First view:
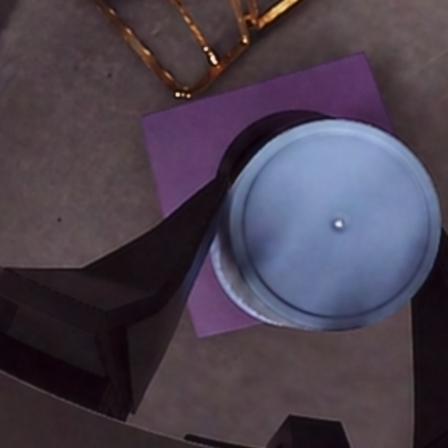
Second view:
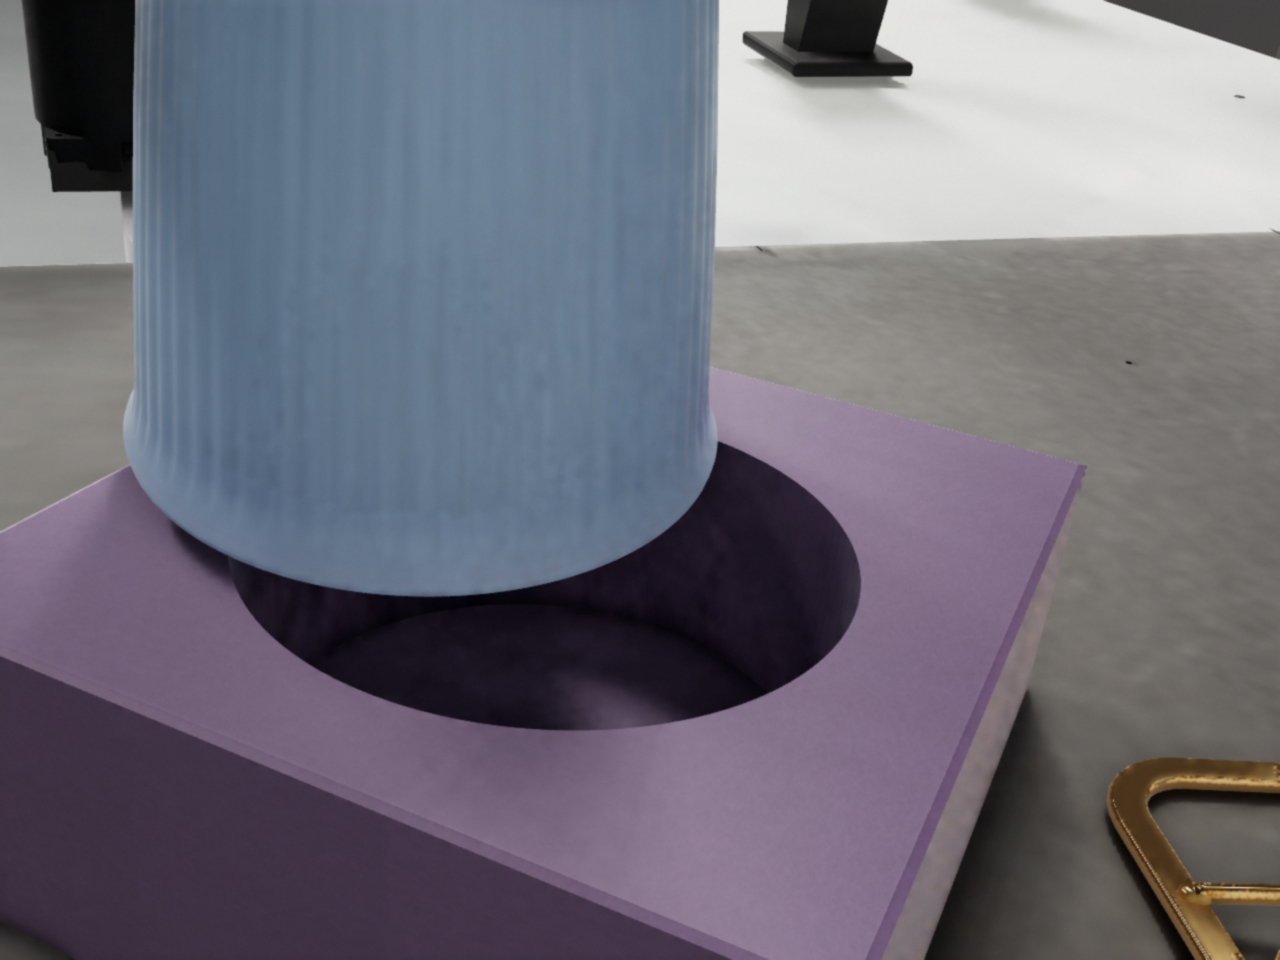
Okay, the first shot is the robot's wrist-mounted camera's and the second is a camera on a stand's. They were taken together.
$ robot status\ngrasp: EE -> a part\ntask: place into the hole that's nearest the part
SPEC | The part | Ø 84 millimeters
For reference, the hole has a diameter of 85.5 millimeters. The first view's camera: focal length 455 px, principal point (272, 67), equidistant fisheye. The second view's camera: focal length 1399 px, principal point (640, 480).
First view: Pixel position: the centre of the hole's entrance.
(298, 190)
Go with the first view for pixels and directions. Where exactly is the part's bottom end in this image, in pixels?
(297, 242)
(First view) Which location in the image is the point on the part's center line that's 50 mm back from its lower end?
(310, 236)
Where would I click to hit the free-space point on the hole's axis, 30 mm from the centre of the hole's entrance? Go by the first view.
(299, 185)
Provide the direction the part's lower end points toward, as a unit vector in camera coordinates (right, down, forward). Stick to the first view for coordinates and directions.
[-0.04, 0.41, 0.91]
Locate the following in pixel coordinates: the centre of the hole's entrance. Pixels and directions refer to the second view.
(551, 536)
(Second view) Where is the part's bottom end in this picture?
(429, 417)
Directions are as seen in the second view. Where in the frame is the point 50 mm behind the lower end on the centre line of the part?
(435, 80)
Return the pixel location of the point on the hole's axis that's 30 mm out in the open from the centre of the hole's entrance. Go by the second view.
(565, 333)
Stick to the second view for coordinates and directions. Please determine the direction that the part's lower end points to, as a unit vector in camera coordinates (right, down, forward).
[-0.10, 0.83, 0.56]
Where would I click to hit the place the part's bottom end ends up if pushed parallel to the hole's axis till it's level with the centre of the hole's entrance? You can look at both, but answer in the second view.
(428, 467)
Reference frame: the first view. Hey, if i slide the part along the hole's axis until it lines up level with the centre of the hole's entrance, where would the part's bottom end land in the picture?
(297, 241)
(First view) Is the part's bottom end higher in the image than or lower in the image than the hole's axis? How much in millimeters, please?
Lower, 26.0 mm
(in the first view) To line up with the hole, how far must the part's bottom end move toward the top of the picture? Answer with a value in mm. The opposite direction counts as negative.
26.0
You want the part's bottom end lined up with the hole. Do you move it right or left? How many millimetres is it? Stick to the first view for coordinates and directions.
Right, 0.5 mm
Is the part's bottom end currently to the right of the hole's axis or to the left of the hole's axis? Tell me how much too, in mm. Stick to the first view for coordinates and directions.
Left, 0.5 mm
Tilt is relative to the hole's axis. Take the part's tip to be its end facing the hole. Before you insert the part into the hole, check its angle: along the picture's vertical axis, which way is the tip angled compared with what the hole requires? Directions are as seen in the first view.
Down
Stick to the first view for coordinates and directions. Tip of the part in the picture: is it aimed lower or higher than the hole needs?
lower
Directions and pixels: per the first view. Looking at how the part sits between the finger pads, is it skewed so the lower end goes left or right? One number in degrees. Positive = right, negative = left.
0.1
